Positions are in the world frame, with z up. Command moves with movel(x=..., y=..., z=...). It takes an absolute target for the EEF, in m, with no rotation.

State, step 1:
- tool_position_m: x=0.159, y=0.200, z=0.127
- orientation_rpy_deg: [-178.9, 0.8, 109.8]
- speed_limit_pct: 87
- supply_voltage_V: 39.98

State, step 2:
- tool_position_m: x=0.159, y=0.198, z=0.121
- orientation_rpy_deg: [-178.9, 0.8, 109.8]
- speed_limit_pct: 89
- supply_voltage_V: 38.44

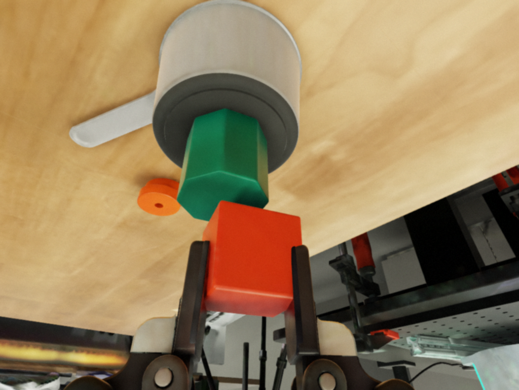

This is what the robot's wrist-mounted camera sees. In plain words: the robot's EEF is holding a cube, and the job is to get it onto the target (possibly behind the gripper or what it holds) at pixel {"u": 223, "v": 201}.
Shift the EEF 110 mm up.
movel(x=0.159, y=0.198, z=0.231)
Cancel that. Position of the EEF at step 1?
x=0.159, y=0.200, z=0.127
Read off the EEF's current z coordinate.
0.121 m
